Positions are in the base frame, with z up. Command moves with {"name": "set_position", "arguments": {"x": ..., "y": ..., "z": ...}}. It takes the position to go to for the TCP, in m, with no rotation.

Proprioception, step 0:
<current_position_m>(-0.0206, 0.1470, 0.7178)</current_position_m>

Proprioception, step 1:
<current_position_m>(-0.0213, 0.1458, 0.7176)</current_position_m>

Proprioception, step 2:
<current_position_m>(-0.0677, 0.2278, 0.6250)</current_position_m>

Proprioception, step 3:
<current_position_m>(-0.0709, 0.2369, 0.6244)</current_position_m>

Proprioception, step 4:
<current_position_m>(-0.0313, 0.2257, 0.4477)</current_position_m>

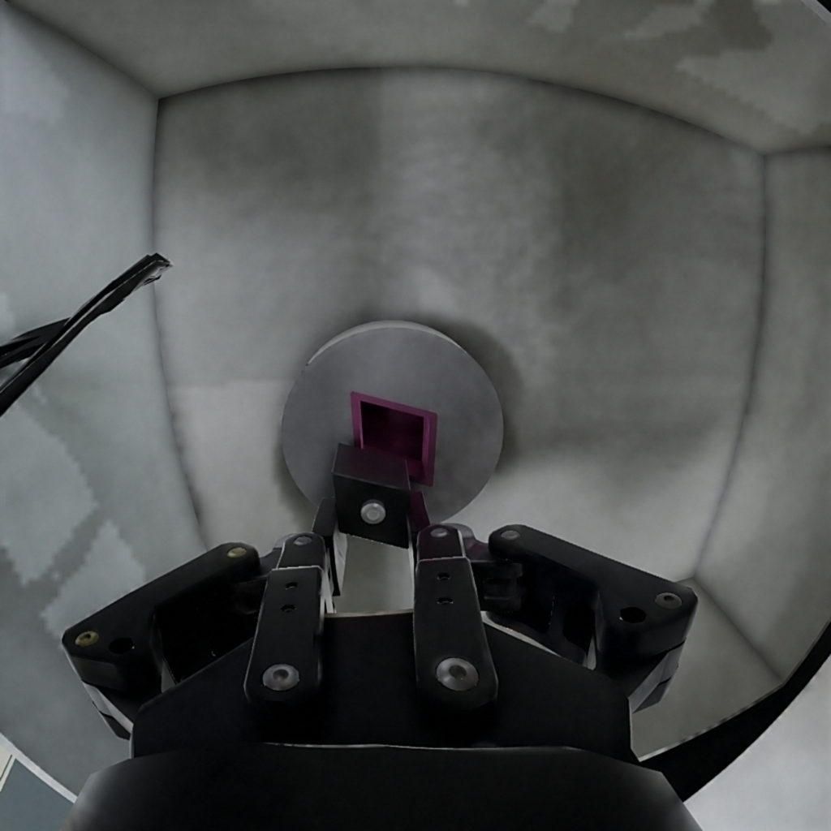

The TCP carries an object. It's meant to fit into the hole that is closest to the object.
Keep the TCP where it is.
{"name": "set_position", "arguments": {"x": -0.0313, "y": 0.2257, "z": 0.4477}}
